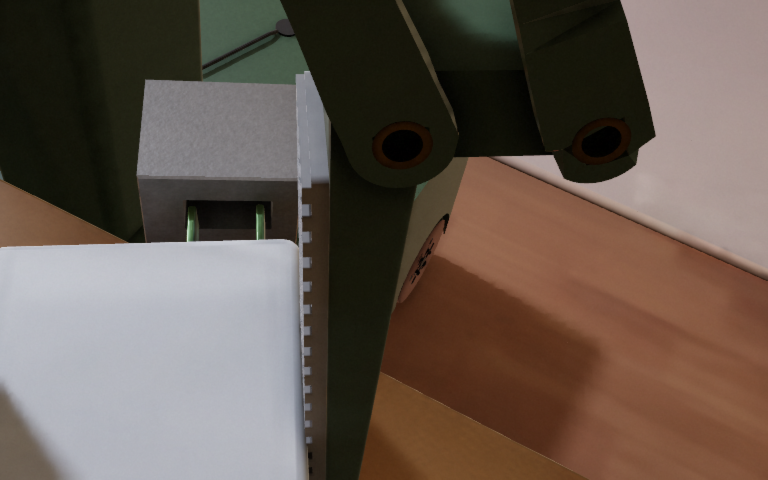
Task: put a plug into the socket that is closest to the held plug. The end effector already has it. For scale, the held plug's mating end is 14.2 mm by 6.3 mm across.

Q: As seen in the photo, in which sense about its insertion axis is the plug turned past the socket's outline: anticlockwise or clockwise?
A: anticlockwise

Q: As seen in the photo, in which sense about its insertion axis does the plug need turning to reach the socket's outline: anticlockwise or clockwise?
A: clockwise

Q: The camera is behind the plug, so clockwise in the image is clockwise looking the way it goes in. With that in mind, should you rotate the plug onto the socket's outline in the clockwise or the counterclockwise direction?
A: Rotate it in the clockwise direction.

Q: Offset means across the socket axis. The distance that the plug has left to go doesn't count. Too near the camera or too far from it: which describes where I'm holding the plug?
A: Too near the camera.
